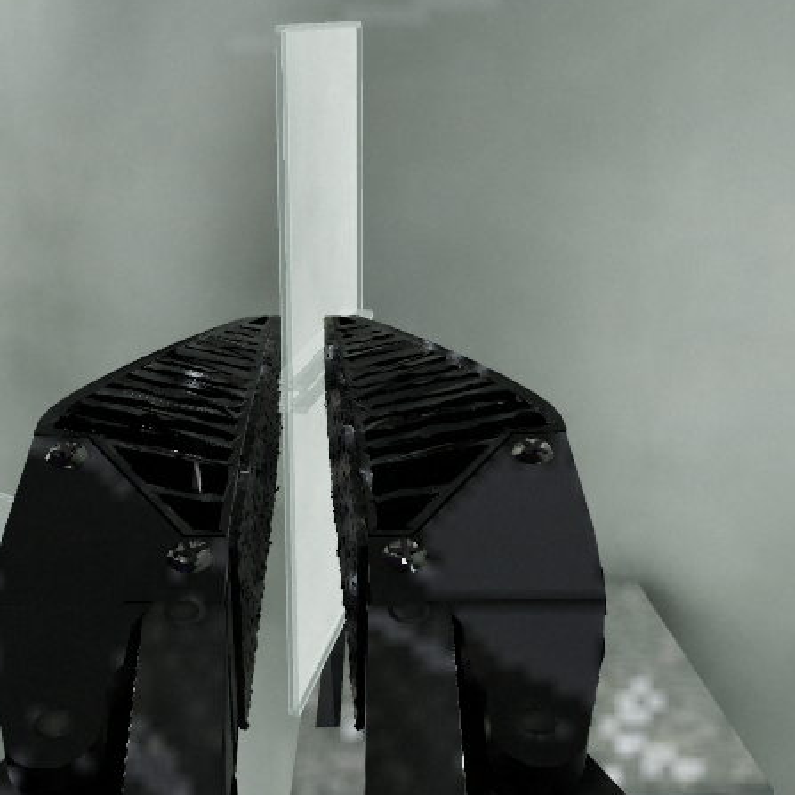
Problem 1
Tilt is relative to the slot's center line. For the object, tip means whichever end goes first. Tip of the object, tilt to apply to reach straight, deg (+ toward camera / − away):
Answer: 8°
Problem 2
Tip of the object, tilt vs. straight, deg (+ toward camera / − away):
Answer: -8°
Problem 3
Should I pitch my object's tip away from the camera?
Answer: No.
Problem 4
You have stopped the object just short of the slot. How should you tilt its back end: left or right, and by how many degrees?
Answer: Left, 3°
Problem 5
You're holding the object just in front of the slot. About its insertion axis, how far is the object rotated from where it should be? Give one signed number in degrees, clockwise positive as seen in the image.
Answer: +12°
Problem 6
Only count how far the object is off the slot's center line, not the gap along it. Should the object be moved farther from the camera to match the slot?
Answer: Yes
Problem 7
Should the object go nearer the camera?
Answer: No
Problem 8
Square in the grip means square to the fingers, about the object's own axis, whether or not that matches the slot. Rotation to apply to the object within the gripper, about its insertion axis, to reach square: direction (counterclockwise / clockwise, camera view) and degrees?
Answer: counterclockwise, 15°
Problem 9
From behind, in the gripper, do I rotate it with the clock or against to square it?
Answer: against
